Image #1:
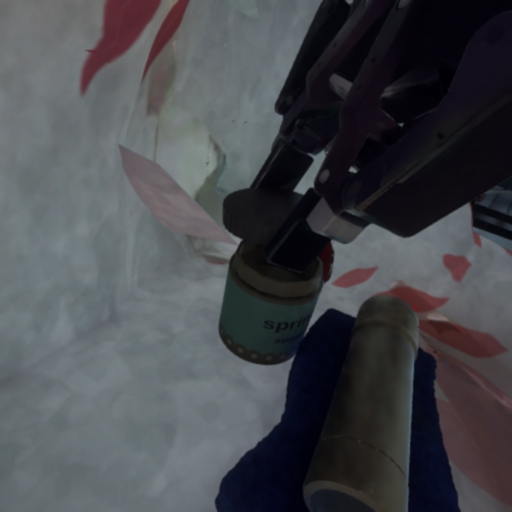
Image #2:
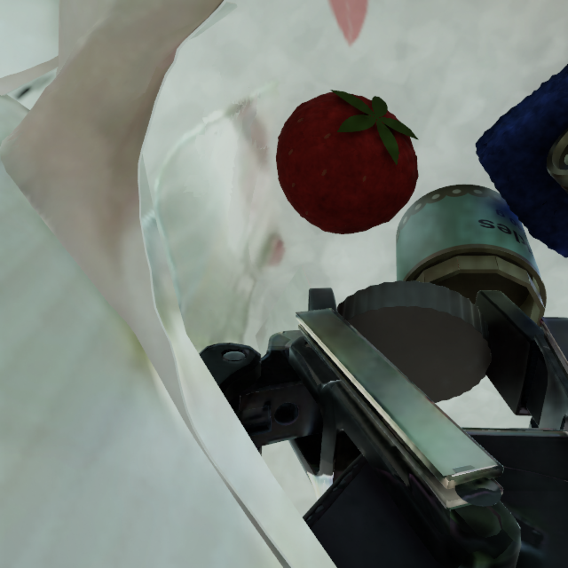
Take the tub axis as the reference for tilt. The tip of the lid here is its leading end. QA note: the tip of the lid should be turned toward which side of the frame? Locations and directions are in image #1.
Left
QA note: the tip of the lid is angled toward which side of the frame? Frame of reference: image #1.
Right
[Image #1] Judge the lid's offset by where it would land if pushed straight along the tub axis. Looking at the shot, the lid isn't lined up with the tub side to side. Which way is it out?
Left
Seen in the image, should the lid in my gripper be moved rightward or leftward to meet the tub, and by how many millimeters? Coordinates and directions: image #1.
Rightward, 9 mm
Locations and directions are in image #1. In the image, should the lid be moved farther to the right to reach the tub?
Yes
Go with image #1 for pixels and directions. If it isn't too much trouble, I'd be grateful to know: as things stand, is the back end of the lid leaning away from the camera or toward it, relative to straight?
Toward
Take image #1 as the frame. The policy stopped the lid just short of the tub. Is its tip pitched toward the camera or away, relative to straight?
Its tip is pitched away from the camera.
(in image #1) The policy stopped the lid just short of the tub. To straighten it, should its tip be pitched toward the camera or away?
Its tip should be pitched toward the camera.
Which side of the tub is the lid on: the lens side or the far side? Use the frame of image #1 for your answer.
the far side
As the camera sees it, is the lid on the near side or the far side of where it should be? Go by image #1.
the far side
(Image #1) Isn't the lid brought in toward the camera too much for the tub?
No
